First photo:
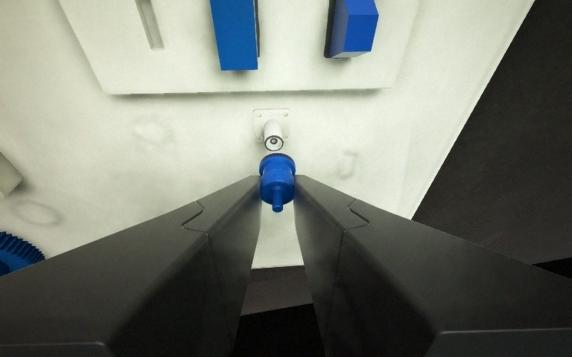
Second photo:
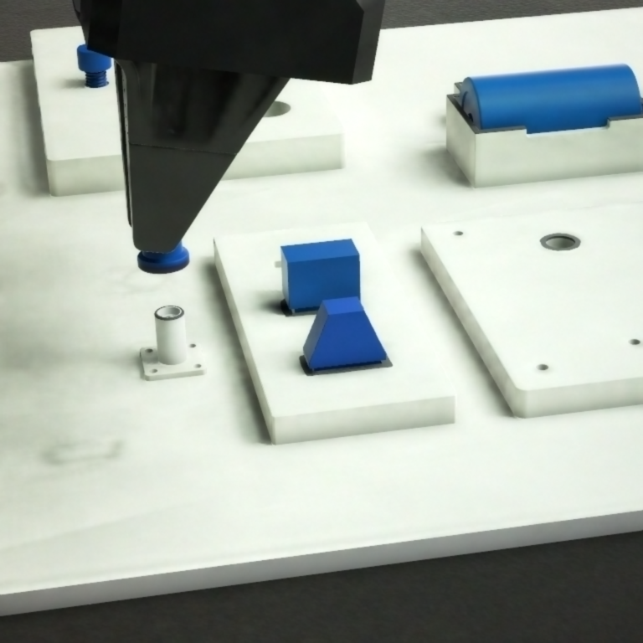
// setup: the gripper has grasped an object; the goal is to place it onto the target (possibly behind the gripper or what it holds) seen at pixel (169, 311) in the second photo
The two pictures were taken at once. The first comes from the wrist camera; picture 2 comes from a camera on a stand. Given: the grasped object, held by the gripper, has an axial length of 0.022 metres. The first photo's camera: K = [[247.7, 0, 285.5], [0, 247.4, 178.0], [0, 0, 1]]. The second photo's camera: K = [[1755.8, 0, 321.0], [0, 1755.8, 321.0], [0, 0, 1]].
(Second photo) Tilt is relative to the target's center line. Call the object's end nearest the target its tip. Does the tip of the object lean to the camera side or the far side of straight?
It leans to the camera side, by 3°.
